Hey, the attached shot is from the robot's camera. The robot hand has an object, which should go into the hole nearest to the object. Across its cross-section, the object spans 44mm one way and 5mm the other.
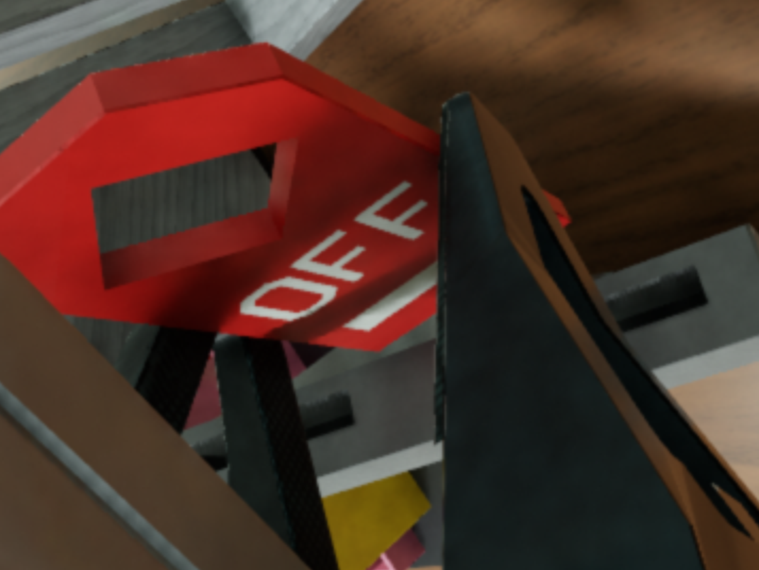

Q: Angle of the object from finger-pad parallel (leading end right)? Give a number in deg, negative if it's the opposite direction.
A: 2
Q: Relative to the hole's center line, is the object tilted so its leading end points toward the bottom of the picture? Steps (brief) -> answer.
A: Leading end at (465, 277)
50 mm back along its center line: (301, 230)
If it were straight, that would be at (305, 212)
The difference has a component of 18.8 px toward the bottom of the picture
At about 7.39 px/mm, that's 18.8 / 7.39 = 2.5 mm
Its rear end leans asin(2.5 / 50) = 3° that way, so its leading end points toward the top of the picture
Answer: no
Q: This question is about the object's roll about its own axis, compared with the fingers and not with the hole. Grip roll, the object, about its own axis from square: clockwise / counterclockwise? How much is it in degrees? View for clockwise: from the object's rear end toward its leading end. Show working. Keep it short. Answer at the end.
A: Across its leading end, its midline runs from (372, 341) to (565, 209)
Square in the fingers, that would run from (365, 320) to (575, 230)
So it's rolled about 11° counterclockwise
Answer: counterclockwise, 11°
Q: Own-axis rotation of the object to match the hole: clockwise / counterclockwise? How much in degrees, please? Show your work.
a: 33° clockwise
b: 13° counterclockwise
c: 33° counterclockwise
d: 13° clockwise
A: Across its leading end, its midline runs from (372, 341) to (565, 209)
Matched to the hole, that would run from (364, 317) to (576, 233)
So it's rolled about 13° counterclockwise
Answer: d
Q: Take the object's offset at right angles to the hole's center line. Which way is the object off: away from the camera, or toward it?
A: away
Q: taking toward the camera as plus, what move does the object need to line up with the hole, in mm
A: +21.3 mm
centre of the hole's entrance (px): (572, 328)
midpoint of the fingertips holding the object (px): (338, 188)
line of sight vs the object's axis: 28°
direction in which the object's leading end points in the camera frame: [0.47, 0.19, 0.86]
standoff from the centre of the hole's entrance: 2.7 mm
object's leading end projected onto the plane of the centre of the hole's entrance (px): (472, 280)
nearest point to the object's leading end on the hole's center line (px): (567, 326)
